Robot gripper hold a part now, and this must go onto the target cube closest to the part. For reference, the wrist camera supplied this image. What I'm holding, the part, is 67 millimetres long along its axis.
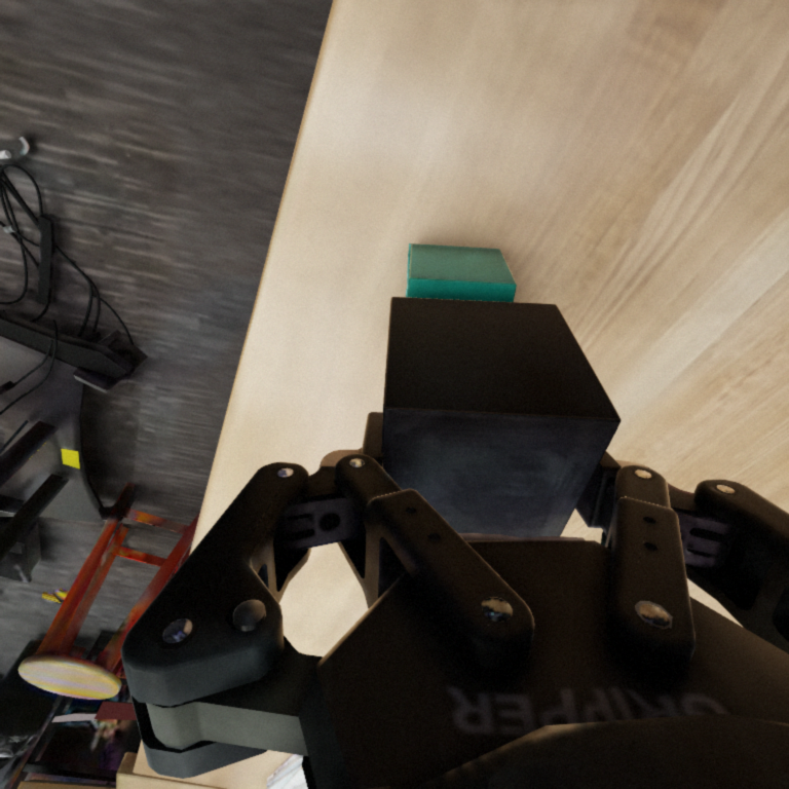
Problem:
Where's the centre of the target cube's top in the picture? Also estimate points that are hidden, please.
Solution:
(455, 331)

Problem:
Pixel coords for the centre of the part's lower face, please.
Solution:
(461, 366)

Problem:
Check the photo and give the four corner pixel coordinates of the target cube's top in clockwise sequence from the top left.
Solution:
(408, 277), (518, 283), (497, 377), (402, 371)

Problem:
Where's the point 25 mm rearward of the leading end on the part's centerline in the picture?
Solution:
(467, 403)

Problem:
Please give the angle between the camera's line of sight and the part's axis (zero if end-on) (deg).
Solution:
37

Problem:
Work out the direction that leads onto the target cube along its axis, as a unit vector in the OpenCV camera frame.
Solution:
[0.05, -0.60, 0.80]

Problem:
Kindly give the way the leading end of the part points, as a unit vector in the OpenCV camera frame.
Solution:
[0.03, -0.64, 0.77]

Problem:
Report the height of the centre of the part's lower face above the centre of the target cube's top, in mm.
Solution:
5.8

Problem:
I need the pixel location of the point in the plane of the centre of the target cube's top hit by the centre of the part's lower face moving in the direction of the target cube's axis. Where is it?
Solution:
(460, 360)

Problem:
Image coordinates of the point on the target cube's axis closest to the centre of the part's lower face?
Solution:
(456, 337)

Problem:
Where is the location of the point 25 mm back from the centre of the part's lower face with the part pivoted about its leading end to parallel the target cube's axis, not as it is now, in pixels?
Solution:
(466, 401)

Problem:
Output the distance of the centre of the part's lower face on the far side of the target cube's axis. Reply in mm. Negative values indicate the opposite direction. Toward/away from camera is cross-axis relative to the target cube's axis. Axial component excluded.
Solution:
15.1

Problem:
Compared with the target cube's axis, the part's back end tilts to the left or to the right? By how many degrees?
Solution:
1° right

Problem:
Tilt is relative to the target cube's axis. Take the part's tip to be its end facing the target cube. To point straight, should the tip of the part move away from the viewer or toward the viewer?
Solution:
away

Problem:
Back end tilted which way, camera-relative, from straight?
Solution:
Away from the camera.

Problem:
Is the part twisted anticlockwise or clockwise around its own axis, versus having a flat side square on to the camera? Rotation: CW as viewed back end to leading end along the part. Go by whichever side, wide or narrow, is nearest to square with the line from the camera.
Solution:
Clockwise
